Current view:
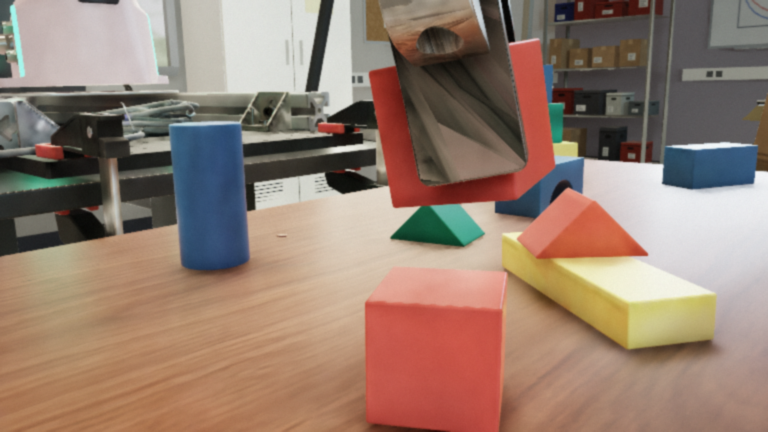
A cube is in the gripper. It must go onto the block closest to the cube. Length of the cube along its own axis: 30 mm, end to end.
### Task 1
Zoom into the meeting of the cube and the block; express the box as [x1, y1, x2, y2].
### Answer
[300, 12, 720, 432]
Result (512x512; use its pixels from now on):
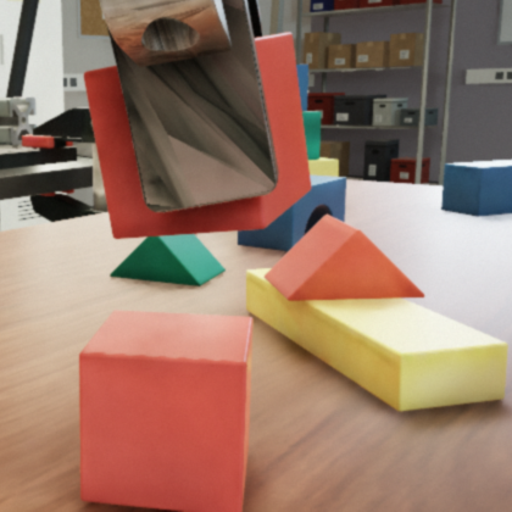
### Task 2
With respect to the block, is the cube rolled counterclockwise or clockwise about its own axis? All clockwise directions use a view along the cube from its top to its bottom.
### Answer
clockwise
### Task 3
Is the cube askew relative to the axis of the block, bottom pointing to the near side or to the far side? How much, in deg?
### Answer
far side, 2°
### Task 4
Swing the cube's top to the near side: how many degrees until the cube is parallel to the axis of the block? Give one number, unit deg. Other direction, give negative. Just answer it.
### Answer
-2
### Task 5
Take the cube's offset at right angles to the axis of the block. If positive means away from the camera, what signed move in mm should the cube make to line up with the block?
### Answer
-1.2 mm
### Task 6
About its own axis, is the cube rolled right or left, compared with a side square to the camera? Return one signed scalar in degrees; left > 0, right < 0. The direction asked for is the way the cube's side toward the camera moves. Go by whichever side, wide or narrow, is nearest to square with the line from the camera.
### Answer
23
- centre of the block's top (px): [171, 332]
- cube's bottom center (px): [215, 214]
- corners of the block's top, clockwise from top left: [111, 308], [253, 315], [247, 362], [77, 352]
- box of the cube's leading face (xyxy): [112, 190, 312, 240]
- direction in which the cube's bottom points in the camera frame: [0.19, 0.96, 0.21]
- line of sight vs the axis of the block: 72°
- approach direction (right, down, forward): [0.02, 0.98, 0.20]
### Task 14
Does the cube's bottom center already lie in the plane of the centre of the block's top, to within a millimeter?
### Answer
no
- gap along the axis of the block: 22.8 mm
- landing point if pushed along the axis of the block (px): [214, 331]
